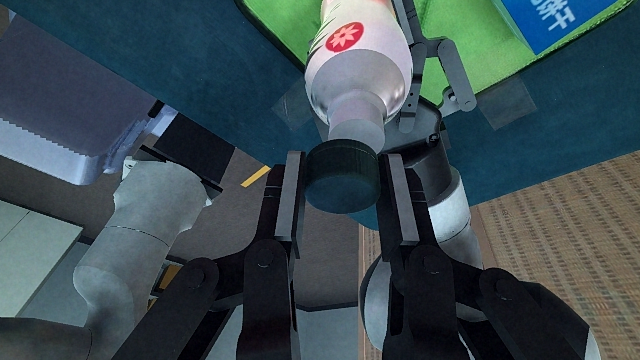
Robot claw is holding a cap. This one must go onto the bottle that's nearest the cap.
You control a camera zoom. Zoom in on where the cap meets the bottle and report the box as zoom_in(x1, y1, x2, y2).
zoom_in(270, 60, 420, 210)
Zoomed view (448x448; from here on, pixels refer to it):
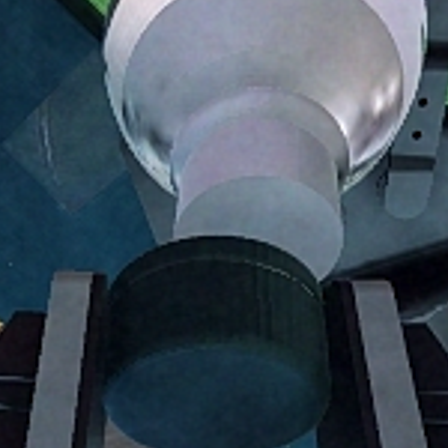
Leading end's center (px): (213, 309)

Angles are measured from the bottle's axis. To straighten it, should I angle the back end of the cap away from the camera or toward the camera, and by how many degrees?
Toward the camera, 3 degrees

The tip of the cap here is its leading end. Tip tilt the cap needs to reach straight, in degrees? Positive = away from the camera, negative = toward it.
+3°
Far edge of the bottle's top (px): (253, 303)

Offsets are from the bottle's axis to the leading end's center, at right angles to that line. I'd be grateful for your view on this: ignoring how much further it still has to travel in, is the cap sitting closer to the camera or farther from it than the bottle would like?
closer

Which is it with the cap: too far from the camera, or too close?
Too close to the camera, 1.1 mm.
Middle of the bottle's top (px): (256, 245)
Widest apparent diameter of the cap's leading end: 217 px
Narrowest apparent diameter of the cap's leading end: 138 px

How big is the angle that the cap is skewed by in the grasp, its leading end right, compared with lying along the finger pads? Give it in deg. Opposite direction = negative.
0
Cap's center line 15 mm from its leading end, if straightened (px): (208, 391)
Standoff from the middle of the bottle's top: 15.4 mm
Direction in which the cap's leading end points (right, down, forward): [0.03, -0.81, 0.58]
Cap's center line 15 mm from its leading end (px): (214, 394)

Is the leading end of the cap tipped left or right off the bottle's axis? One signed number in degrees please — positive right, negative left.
-4

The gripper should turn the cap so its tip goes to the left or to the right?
So the tip goes to the right.
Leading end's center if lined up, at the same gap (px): (255, 316)
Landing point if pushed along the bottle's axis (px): (217, 239)
